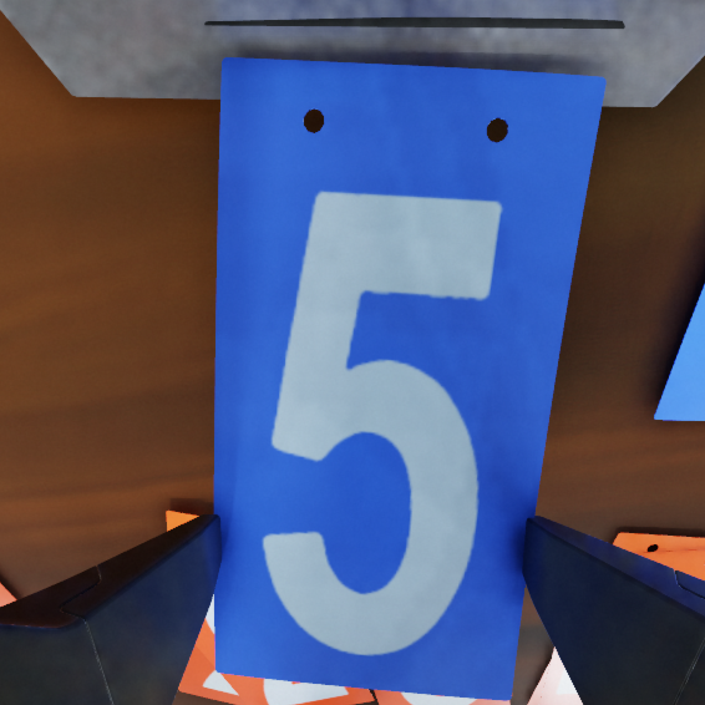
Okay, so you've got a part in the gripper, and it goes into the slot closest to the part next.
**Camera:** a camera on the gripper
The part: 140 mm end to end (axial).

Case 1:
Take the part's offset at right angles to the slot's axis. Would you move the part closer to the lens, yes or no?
Yes
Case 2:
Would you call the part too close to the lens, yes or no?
No
